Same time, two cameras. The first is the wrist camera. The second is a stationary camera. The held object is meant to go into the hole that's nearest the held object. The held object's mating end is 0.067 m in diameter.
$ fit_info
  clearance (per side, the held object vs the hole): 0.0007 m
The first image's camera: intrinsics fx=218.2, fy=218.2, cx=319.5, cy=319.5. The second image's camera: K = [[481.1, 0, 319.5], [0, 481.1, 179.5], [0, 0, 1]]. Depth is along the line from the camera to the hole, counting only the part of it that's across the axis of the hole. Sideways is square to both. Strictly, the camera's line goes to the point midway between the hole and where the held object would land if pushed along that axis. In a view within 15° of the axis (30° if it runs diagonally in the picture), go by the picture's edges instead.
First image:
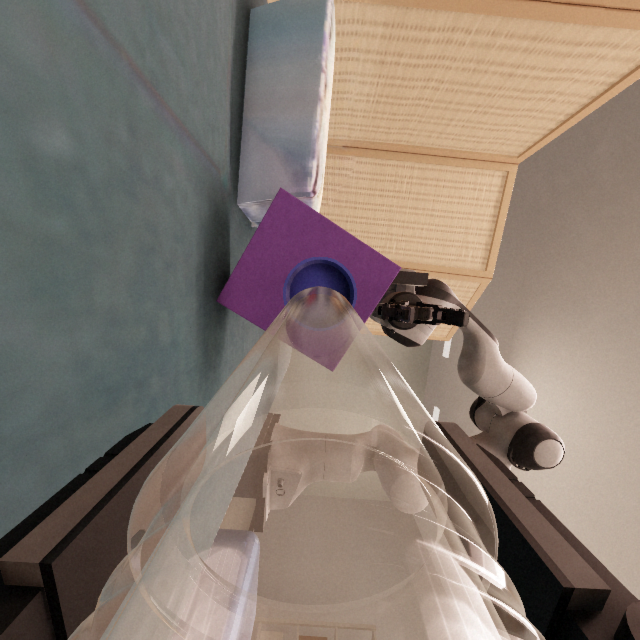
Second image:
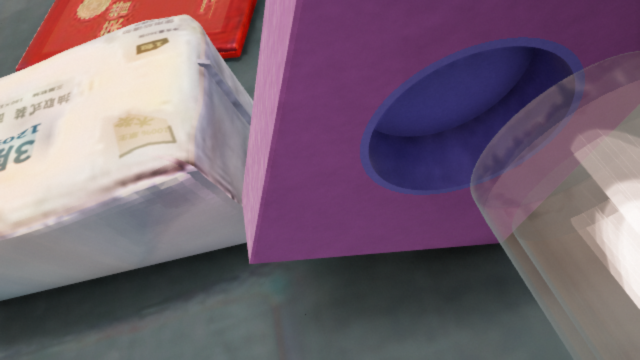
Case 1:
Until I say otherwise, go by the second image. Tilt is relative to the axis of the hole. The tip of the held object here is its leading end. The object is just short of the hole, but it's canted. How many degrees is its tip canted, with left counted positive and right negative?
+7°
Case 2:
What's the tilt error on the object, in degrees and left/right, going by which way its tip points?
7° left
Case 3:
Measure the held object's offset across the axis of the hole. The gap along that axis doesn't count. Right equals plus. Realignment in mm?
-24.1 mm
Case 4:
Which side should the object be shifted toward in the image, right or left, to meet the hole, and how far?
Left, 24.1 mm
